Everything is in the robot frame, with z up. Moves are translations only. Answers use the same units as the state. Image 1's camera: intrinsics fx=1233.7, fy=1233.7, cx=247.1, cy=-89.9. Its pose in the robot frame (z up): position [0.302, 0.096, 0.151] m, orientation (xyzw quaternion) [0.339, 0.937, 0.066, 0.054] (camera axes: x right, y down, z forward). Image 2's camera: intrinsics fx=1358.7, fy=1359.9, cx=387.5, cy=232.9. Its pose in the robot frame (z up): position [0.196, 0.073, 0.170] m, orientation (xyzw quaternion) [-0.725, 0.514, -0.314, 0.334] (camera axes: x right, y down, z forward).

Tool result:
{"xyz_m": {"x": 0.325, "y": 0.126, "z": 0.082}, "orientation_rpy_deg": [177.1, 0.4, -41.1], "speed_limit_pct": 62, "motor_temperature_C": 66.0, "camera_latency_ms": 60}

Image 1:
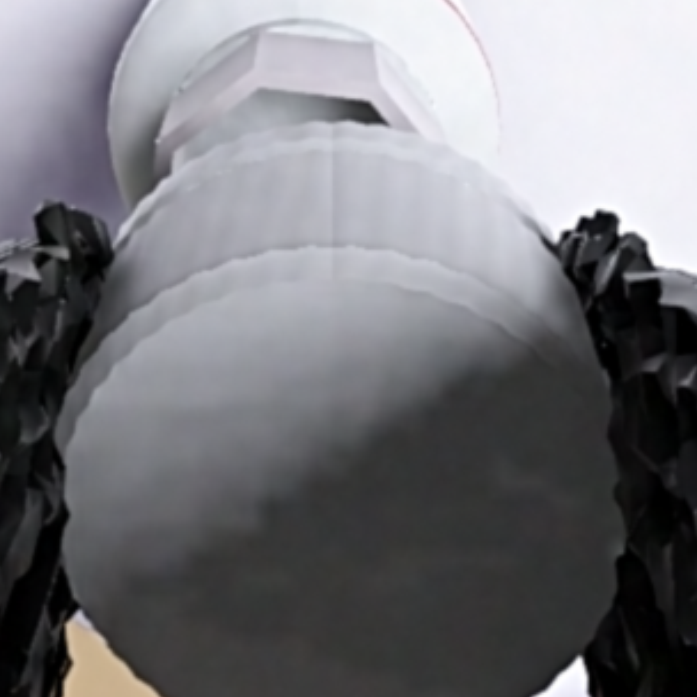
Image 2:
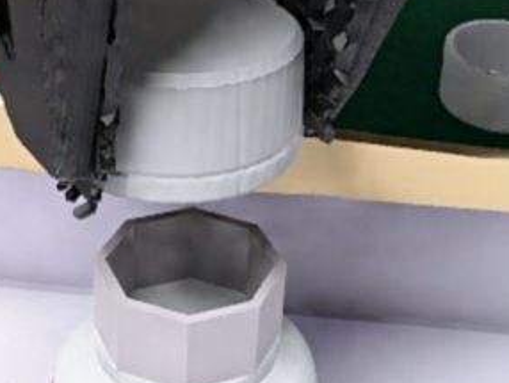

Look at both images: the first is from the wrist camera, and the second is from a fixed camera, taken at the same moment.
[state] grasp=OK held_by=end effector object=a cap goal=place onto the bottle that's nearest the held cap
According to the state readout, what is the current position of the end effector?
{"x": 0.325, "y": 0.126, "z": 0.082}
